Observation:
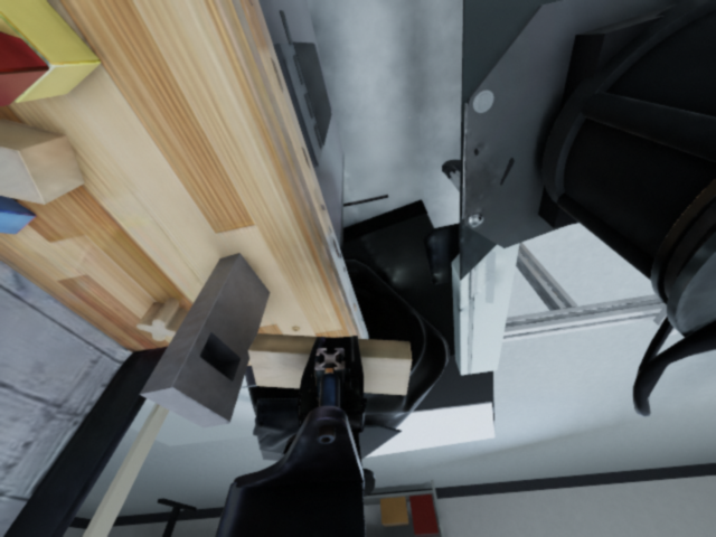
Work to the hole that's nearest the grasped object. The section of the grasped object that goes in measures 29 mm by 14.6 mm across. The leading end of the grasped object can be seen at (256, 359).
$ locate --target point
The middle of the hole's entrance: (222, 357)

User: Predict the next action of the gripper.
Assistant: Swing the grasped object's tail end 16 deg toward the top of the picture and 10 deg nearer to the camera, pivoting on its leading end. Turn it 13 deg anticlockwise, as seen from its tail end. Shift the grasped object 6 mm toward the top of the picture and 2 mm nearer to the camera. Then push it straight in.

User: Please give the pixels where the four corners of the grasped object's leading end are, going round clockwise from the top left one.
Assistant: (257, 332), (265, 367), (255, 386), (246, 350)

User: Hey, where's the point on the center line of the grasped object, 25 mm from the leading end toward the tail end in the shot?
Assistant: (297, 362)

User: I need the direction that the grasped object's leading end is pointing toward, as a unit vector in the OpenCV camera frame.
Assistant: [-1.00, -0.05, 0.07]

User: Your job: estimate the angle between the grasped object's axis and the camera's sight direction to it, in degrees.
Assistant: 67 deg

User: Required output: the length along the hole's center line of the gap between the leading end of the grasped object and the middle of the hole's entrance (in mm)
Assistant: 21 mm

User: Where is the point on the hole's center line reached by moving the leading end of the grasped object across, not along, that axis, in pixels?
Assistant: (253, 350)

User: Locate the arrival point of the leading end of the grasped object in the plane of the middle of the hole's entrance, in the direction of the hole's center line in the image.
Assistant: (225, 366)

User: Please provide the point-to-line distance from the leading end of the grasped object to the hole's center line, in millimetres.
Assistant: 6 mm
